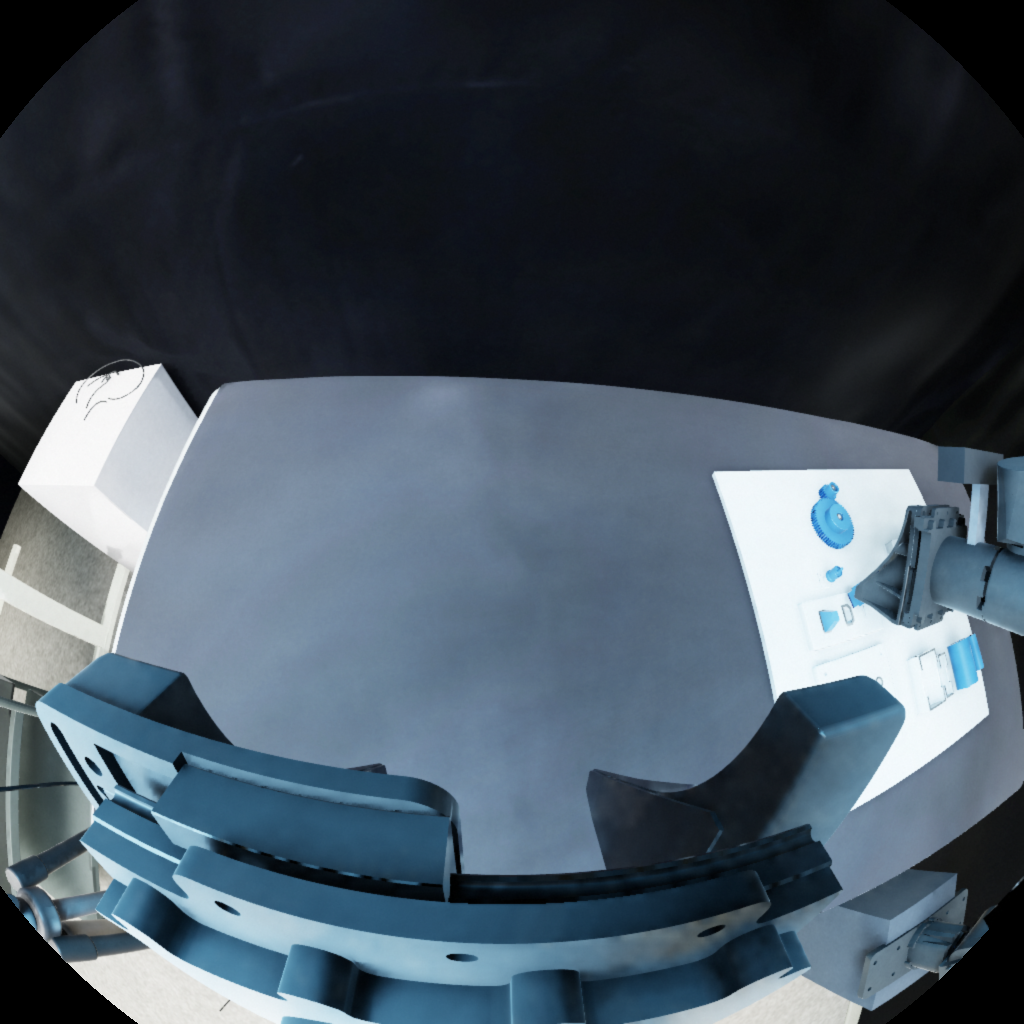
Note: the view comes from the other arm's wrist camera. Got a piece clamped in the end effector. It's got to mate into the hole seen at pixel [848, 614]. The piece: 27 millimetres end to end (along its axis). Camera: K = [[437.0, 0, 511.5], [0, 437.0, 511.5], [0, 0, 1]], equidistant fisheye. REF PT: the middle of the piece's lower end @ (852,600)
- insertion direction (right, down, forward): [-0.04, 0.49, 0.87]
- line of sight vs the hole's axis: 47°
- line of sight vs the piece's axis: 50°
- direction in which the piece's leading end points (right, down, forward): [-0.06, 0.54, 0.84]
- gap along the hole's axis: 12.3 mm
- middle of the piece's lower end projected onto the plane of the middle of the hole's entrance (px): (844,604)
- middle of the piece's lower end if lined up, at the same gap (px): (855,610)
